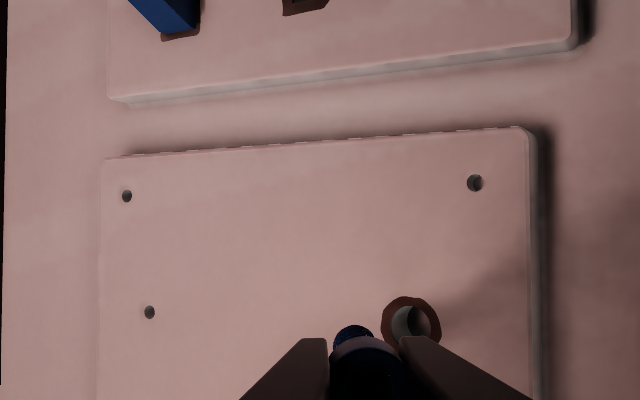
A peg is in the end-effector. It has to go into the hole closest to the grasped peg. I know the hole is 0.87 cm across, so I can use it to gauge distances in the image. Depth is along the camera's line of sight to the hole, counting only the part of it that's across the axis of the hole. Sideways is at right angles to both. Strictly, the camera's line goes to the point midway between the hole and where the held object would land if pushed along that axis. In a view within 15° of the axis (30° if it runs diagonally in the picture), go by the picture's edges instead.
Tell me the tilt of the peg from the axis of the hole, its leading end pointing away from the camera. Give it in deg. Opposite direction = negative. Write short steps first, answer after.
Leading end at (354, 345)
20 mm back along its center line: (363, 375)
If it were straight, that would be at (301, 363)
The difference has a component of 48.1 px toward the camera
At about 5.55 px/mm, that's 48.1 / 5.55 = 8.7 mm
Its rear end leans asin(8.7 / 20) = 26° that way, so its leading end points away from the camera
Final answer: 26
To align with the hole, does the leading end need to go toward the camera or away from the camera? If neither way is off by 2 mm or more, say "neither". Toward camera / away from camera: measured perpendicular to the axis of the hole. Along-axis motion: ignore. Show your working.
Leading end at (354, 345), hole at (410, 327)
Gap along the axis ≈ 16.0 mm
Pushed straight in, it lands at (387, 334)
Its miss has a component of 23.1 px away from the camera
Scale that way ≈ 4.53 px/mm
Offset = 23.1 / 4.53 = 5.1 mm
Final answer: Toward
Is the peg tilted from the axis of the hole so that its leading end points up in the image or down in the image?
Up
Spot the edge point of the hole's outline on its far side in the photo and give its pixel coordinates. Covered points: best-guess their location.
(390, 334)
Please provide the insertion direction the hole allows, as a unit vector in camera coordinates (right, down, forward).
[0.47, 0.04, 0.88]
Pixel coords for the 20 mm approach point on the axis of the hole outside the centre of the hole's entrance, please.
(369, 341)
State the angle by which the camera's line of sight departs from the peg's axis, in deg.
14
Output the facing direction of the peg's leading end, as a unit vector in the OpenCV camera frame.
[-0.02, -0.02, 1.00]
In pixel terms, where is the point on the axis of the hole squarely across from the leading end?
(378, 338)
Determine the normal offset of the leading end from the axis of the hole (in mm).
5.1
